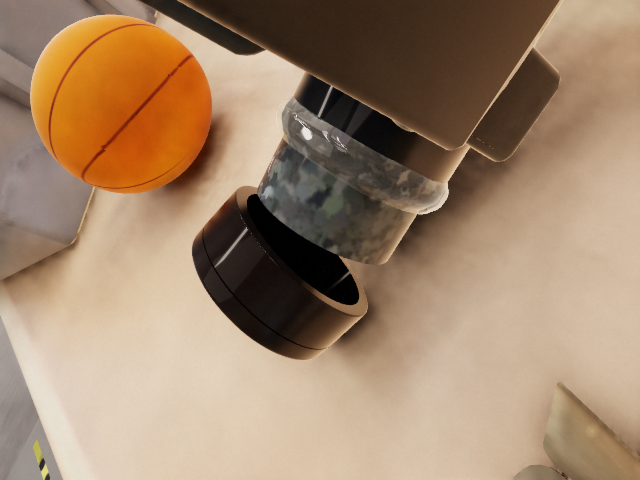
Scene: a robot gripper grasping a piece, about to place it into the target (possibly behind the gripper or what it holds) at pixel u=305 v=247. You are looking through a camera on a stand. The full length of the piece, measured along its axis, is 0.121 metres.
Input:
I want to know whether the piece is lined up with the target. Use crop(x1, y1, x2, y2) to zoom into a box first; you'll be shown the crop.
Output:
crop(140, 110, 440, 410)
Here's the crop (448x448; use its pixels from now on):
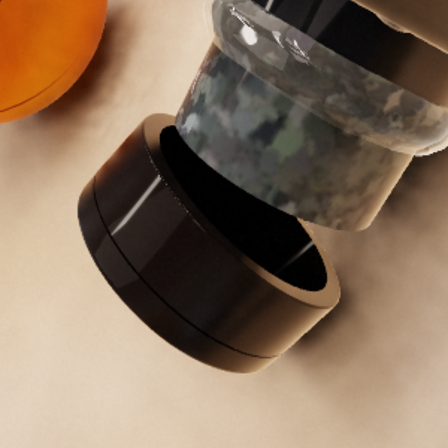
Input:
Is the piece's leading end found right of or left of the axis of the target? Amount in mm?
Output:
left, 1.4 mm
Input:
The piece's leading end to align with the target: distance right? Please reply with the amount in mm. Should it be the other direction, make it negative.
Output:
1.4
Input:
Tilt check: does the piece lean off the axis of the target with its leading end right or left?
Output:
right
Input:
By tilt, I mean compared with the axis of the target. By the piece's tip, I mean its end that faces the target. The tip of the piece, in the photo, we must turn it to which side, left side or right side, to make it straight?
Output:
left
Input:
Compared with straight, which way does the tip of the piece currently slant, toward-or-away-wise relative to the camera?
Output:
Away from the camera
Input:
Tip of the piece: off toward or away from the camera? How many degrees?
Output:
Away, 5°
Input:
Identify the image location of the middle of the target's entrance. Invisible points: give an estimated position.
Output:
x=247, y=204
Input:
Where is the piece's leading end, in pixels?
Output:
x=275, y=165
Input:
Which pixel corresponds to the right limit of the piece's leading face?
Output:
x=371, y=222
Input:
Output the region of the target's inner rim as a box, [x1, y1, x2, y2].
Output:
[159, 126, 327, 291]
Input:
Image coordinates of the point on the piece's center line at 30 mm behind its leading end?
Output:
x=356, y=20
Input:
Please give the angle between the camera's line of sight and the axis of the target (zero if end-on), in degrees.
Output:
73 degrees
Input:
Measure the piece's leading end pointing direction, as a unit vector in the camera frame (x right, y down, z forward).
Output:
[-0.47, 0.82, 0.33]
